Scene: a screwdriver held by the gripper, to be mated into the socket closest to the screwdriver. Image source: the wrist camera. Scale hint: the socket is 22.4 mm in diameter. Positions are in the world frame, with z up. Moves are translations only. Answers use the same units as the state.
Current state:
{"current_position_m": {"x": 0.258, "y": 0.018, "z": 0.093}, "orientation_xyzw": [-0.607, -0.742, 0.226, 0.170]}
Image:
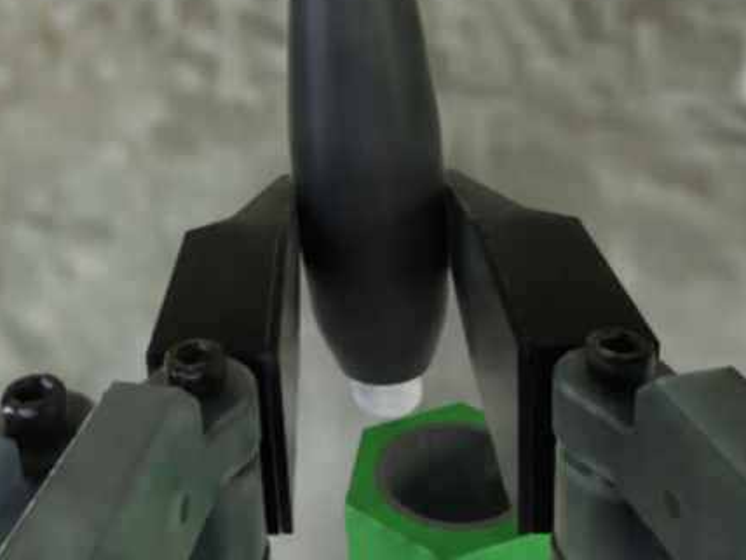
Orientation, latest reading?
[-0.607, -0.742, 0.226, 0.170]
